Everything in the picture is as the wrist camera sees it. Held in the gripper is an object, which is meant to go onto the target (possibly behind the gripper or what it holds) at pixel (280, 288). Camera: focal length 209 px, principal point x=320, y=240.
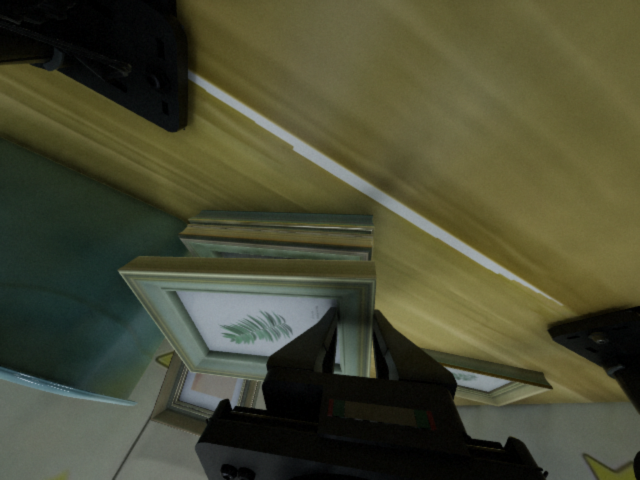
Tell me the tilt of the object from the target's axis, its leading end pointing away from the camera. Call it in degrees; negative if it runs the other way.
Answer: +14
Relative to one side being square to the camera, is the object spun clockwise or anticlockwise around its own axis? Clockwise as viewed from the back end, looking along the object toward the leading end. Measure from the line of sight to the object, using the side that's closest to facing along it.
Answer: anticlockwise
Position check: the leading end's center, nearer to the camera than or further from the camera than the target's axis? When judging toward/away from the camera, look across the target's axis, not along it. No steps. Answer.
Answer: nearer
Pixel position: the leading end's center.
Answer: x=264, y=320
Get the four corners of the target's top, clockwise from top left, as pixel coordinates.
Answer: x=177, y=236, x=370, y=251, x=365, y=330, x=232, y=308
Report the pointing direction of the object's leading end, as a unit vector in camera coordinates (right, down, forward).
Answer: [0.15, -0.51, 0.85]
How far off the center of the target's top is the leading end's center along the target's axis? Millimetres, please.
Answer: 44.0 mm
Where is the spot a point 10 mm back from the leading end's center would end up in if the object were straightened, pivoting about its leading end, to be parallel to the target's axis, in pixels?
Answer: x=260, y=331
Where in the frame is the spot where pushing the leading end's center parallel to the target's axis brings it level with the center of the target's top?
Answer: x=281, y=282
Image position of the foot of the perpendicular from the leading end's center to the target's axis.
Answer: x=265, y=326
